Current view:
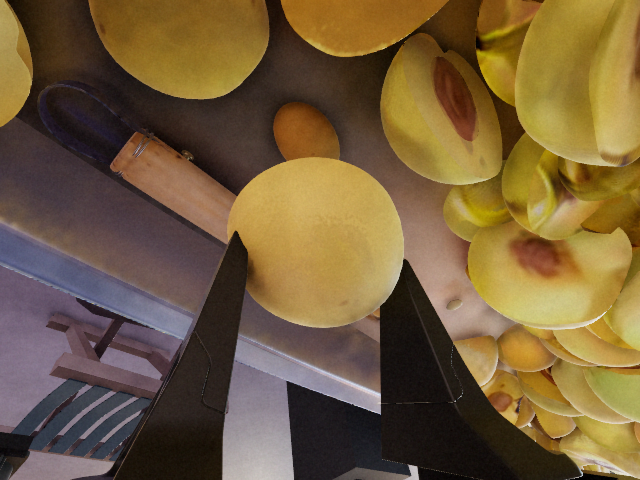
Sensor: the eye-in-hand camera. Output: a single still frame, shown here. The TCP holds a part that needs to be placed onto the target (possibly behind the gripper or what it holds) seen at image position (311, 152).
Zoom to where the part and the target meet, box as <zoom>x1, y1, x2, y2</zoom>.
<zoom>200, 130, 490, 420</zoom>
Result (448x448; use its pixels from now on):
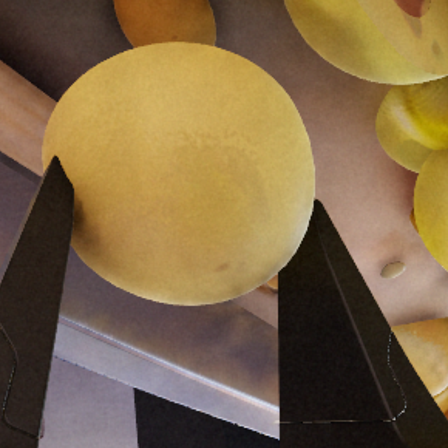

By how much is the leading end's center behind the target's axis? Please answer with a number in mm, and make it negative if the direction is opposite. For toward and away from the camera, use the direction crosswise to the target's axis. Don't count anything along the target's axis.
8.6

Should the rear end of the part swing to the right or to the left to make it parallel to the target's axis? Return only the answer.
Left

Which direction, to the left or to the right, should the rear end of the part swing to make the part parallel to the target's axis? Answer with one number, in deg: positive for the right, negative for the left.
-5

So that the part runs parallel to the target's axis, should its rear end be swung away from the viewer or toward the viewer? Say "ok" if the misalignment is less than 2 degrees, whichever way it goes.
ok
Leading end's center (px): (184, 171)
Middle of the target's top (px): (172, 34)
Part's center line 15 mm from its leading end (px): (199, 213)
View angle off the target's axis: 27 degrees
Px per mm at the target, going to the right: 3.3
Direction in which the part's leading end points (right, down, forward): [-0.22, -0.60, 0.77]
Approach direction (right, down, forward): [-0.15, -0.63, 0.76]
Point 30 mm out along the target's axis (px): (188, 85)
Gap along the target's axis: 52.8 mm
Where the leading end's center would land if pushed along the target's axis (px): (159, 64)
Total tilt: 5 degrees
